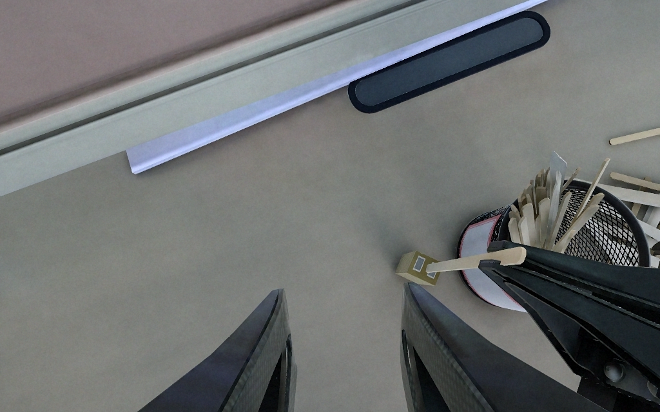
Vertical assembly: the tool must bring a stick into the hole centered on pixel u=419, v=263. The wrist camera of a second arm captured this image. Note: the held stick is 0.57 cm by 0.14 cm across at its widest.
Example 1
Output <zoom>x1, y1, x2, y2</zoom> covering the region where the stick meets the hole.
<zoom>370, 220, 470, 320</zoom>
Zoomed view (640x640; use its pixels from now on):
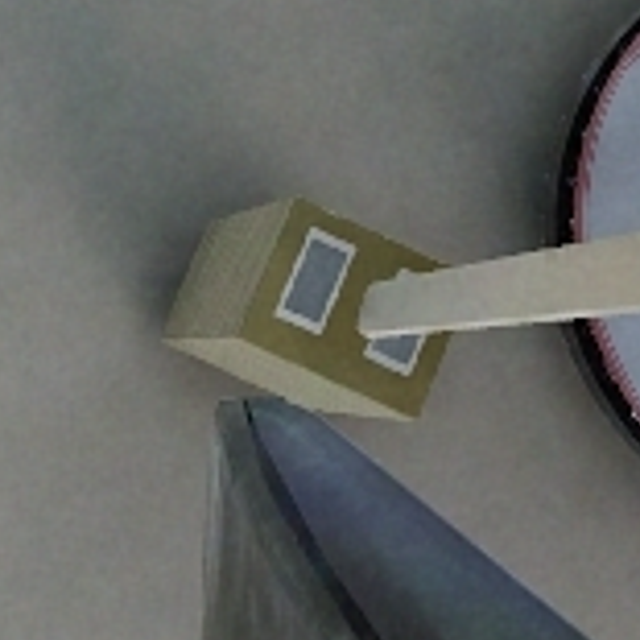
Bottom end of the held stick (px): (366, 311)
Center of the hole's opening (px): (315, 280)
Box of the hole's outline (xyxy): [282, 236, 348, 324]
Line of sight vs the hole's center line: 13°
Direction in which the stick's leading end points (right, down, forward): [0.04, 0.20, 0.98]
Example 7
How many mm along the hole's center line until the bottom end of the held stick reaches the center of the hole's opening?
Hard to tell from nearly end-on: about 0 to 11 mm. A look from the side would settle it.
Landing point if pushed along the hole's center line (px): (361, 311)
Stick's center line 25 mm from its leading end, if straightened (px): (428, 307)
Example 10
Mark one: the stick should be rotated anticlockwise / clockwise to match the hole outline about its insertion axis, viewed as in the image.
clockwise
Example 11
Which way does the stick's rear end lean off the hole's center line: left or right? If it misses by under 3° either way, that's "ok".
ok
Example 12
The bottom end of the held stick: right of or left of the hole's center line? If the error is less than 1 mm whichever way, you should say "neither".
Right
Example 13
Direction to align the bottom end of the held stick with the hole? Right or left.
Left
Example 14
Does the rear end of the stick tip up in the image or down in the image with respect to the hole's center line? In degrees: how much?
Up, 1°
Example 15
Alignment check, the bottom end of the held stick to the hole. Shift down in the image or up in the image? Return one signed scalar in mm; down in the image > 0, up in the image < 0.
-3.4
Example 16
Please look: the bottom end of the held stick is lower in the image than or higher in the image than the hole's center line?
Lower
